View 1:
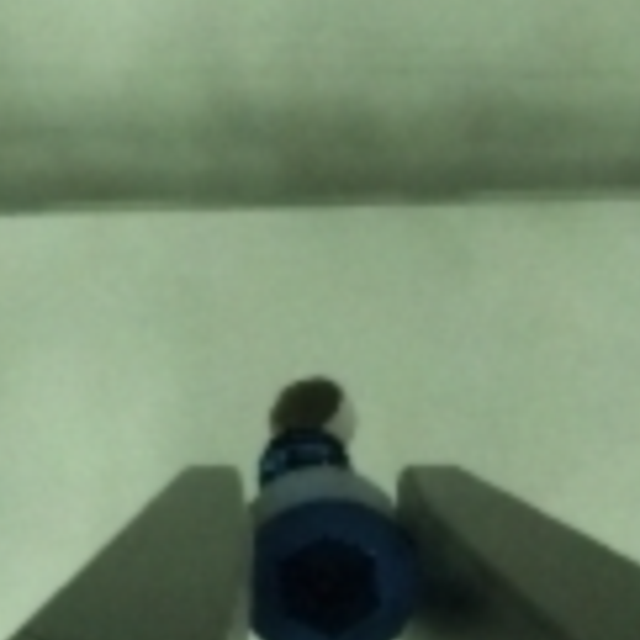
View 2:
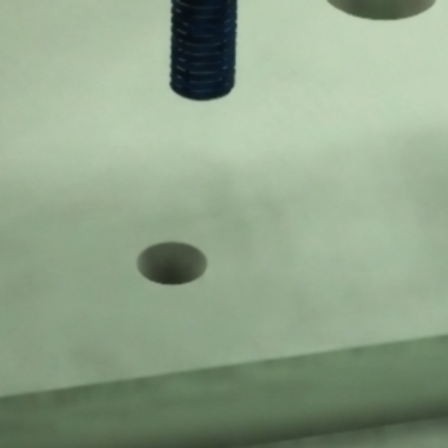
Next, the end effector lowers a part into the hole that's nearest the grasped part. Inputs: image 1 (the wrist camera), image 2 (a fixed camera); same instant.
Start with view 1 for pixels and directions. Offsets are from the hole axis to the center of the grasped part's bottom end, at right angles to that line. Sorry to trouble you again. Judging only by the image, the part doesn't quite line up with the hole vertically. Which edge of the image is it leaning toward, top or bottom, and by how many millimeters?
Top, 2 mm

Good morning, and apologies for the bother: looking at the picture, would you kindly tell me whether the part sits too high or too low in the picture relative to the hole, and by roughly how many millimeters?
Too high, by 2 mm

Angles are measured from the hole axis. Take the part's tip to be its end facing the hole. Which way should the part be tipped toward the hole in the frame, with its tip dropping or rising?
dropping

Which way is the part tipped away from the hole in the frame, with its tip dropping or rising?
rising

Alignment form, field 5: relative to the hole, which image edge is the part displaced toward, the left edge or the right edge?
Left edge

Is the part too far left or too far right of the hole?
left
